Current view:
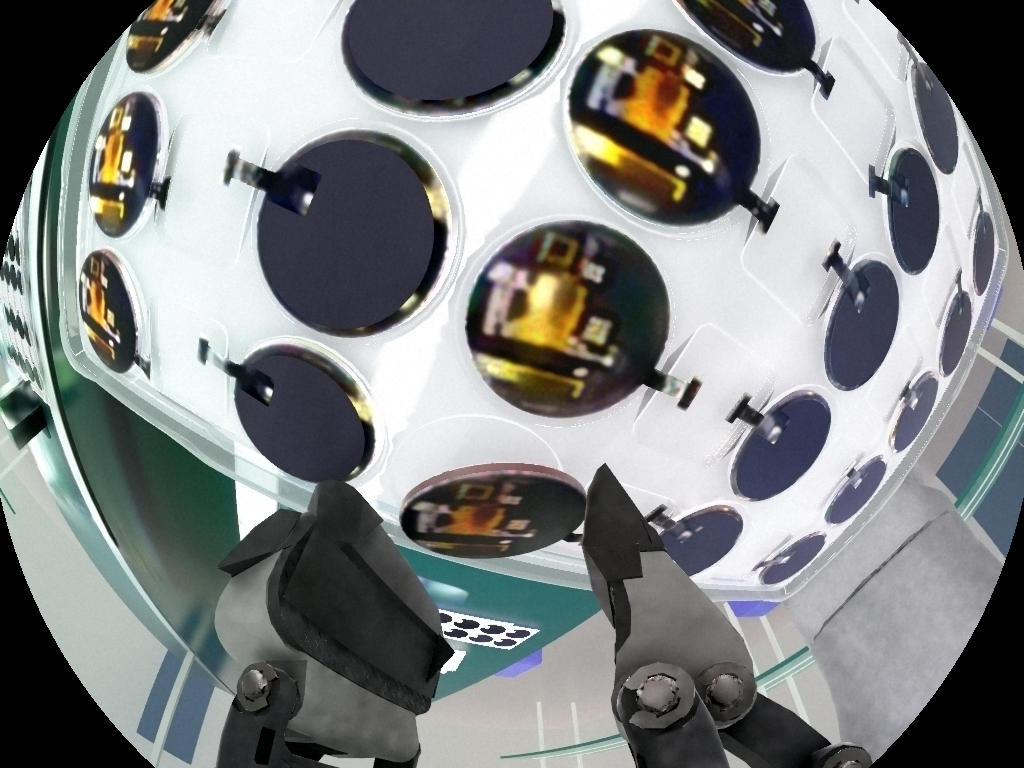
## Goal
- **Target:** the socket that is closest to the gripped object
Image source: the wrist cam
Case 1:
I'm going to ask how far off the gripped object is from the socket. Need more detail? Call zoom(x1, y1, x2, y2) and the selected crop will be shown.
zoom(380, 310, 710, 640)
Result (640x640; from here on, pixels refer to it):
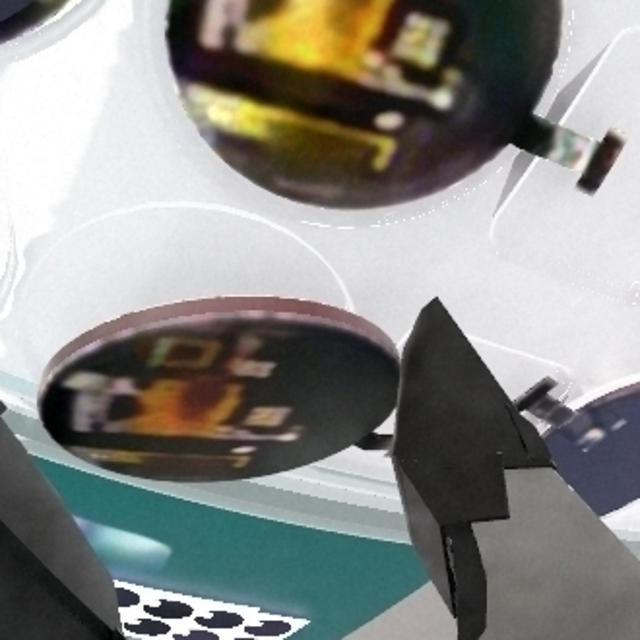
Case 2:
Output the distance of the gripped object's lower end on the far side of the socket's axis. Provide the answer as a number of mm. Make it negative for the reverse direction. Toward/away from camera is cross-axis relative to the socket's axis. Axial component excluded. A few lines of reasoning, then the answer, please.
Leading end at (221, 397), socket at (185, 350)
Gap along the axis ≈ 12.2 mm
Pushed straight in, it lands at (222, 332)
Its miss has a component of 20.0 px nearer to the camera
Scale that way ≈ 5.04 px/mm
Offset = 20.0 / 5.04 = 4.0 mm
So: -4.0
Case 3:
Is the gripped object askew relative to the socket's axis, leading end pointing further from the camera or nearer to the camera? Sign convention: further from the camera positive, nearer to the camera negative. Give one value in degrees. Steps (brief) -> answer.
If it were straight, the gripped object would be seen about 49° from end-on
It's seen about 63° from end-on
Its rear end leans 63 - 49 = 14° further from the camera, so its leading end points nearer to the camera
So: -14
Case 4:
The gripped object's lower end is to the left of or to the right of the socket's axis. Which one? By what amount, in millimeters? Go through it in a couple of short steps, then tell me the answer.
Leading end at (221, 397), socket at (185, 350)
Gap along the axis ≈ 12.2 mm
Pushed straight in, it lands at (222, 332)
Its miss has a component of 35.7 px to the right
Scale that way ≈ 7.1 px/mm
Offset = 35.7 / 7.1 = 5.0 mm
So: 5.0 mm right
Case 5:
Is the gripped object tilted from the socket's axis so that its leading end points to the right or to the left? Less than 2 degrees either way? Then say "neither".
left
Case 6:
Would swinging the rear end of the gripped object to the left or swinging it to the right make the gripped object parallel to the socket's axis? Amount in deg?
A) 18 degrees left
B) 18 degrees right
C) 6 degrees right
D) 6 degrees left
D
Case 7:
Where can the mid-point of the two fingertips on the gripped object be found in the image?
(224, 400)
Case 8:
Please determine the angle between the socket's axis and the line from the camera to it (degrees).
45
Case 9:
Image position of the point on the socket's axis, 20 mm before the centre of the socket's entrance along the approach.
(178, 463)
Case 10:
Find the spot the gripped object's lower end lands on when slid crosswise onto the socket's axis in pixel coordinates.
(181, 415)
